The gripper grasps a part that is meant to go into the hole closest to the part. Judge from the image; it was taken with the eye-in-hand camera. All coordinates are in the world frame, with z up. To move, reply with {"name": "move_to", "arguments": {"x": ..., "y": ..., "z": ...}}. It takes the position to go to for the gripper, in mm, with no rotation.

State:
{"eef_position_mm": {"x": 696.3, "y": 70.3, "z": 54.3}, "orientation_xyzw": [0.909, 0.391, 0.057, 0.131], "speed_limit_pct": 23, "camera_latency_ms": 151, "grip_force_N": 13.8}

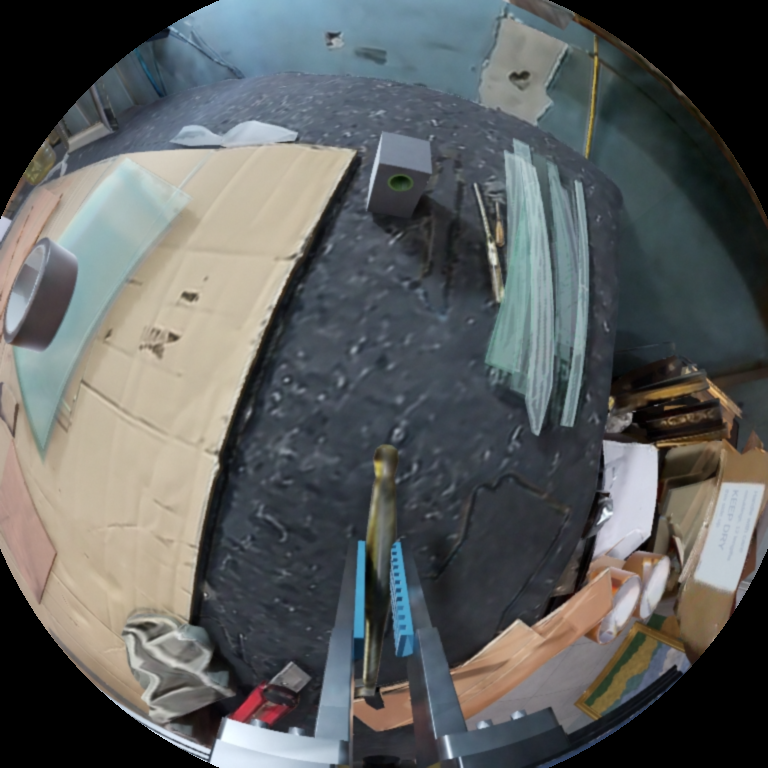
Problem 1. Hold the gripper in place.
{"name": "move_to", "arguments": {"x": 696.3, "y": 70.3, "z": 54.3}}
